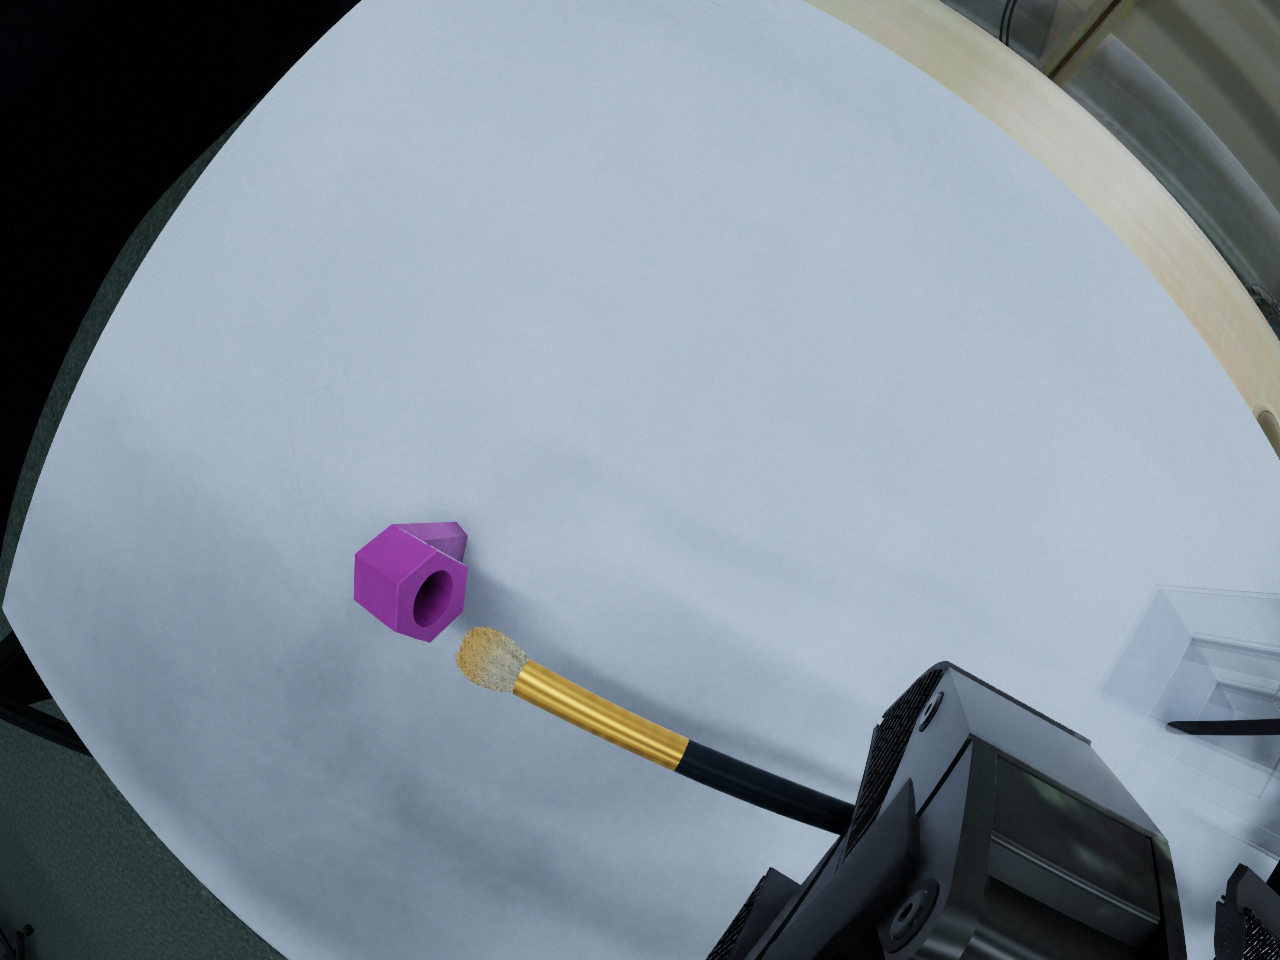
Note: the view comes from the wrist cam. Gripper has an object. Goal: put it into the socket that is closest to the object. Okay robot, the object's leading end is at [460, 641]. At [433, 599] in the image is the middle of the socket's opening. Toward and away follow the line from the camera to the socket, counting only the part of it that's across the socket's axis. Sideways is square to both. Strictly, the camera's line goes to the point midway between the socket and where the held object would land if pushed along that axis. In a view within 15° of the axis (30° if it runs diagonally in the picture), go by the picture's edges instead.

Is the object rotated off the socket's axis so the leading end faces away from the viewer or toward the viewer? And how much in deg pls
19.1 deg toward

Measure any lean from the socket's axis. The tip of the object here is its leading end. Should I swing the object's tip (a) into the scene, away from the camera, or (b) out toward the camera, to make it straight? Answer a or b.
a

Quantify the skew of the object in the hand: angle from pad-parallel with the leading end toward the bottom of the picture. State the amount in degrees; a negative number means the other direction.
4.3

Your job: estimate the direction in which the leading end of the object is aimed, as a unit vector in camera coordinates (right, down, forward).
[-0.90, -0.40, 0.17]

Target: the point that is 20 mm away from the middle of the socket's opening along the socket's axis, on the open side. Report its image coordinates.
[494, 637]

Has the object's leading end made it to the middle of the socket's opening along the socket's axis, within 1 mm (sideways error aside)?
no

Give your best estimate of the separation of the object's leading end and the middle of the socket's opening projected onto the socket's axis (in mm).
13

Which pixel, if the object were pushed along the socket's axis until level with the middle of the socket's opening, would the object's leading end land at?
[422, 615]

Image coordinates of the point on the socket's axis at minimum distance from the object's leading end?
[471, 623]

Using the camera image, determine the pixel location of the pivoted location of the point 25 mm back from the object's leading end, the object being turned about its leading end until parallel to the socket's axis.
[548, 696]
